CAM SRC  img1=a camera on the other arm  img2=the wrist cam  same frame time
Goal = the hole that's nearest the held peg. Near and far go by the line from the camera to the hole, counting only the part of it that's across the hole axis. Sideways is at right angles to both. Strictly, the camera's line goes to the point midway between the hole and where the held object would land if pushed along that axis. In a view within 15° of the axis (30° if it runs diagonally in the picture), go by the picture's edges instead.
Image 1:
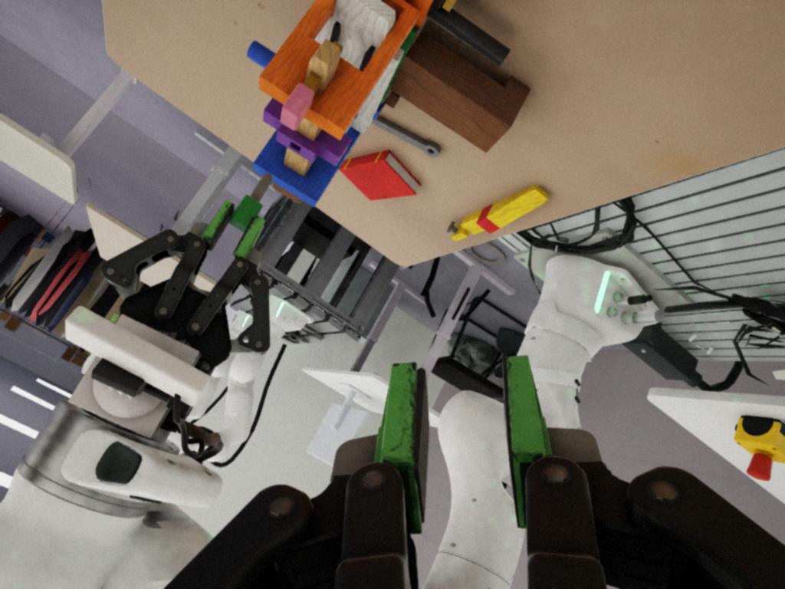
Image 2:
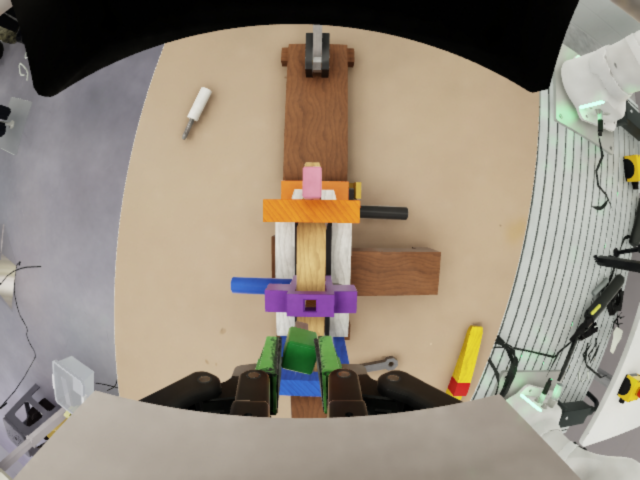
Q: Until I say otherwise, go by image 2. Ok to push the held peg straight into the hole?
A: Not yet. Swing the held peg's tail end 3 deg to the left and 4 deg further from the camera, pivoting on its leading end. Twist it 15 deg anticlockwise, as seen from its tail end. Shift the held peg 5.1 mm to the right and 3.7 mm nearer to the camera. Then guide it straight in.
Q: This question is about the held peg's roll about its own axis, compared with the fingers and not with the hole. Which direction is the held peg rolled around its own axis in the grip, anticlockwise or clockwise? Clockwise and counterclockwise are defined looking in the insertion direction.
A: clockwise
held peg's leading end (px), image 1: (269, 174)
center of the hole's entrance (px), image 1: (295, 147)
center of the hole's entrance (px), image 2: (310, 305)
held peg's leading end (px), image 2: (300, 325)
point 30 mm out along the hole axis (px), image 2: (309, 319)
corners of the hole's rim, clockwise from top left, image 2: (304, 299), (316, 299), (316, 311), (304, 311)
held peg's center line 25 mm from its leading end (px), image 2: (300, 339)
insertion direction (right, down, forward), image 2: [0.00, -0.10, 1.00]
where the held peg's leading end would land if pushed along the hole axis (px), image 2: (303, 309)
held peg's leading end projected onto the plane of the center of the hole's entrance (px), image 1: (289, 145)
